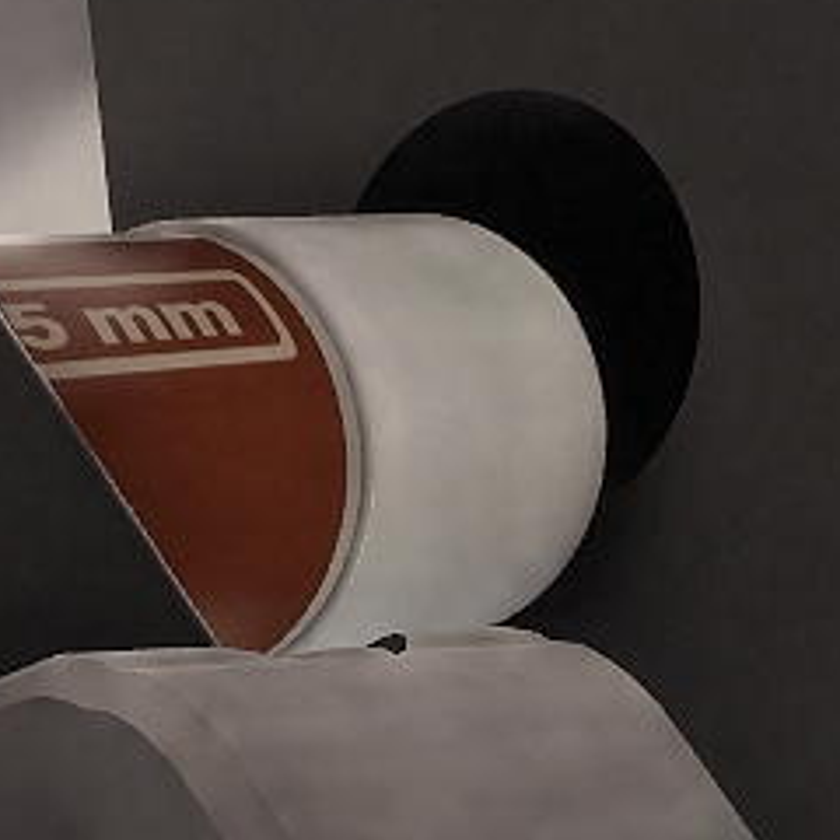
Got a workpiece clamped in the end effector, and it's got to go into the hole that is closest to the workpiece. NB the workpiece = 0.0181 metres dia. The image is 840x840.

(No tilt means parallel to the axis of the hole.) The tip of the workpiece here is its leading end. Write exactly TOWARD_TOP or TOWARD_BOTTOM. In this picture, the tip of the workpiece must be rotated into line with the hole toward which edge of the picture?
TOWARD_BOTTOM
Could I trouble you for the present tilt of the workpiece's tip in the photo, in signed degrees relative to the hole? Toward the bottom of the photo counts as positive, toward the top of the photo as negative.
-4°
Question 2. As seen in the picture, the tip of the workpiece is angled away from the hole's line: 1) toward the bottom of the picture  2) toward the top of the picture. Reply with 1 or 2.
2
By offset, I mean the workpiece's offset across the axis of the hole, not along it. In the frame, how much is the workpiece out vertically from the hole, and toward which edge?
5.0 mm, toward the bottom edge
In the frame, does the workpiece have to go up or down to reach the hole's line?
It has to go up in the frame.
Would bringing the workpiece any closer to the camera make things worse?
No
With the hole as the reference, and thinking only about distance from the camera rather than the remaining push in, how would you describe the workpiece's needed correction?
Closer to the camera
